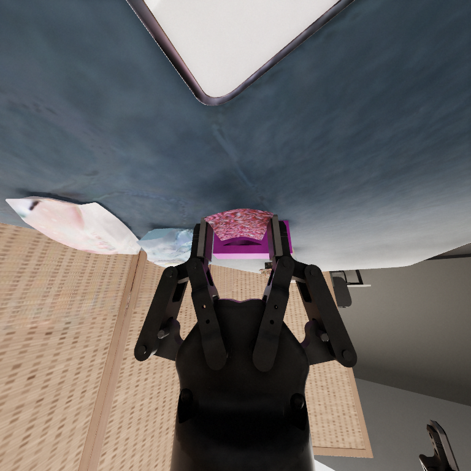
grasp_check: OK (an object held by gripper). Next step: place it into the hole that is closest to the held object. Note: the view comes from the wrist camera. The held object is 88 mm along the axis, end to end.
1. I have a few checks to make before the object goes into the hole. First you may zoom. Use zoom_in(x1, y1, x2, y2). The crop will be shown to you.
zoom_in(200, 170, 300, 270)
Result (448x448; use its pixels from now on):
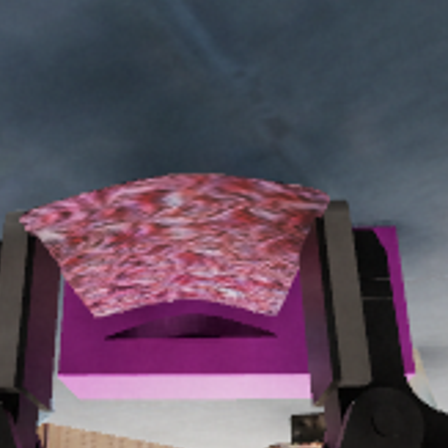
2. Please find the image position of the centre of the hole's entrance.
(189, 326)
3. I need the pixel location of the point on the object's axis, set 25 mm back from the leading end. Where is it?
(182, 286)
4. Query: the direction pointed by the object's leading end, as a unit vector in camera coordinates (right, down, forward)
[0.07, 0.26, 0.96]
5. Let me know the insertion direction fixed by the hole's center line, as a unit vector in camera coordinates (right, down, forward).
[0.08, 0.36, 0.93]
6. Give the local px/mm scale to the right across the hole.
3.0
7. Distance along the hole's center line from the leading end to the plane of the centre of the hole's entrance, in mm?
Hard to tell from this far: about 2 to 25 mm. A closer look would help.
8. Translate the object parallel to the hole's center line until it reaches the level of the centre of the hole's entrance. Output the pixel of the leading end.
(188, 326)
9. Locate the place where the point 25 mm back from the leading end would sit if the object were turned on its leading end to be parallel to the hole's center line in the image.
(181, 276)
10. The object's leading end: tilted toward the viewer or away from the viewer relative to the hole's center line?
away
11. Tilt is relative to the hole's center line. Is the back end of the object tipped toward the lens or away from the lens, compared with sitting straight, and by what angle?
Toward the lens, 6°
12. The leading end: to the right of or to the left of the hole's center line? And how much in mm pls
0.4 mm left
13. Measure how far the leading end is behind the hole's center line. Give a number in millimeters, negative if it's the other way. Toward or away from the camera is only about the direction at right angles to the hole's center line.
-0.2
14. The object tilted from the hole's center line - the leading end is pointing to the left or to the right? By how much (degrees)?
0°
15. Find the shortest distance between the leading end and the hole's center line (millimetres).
0.4
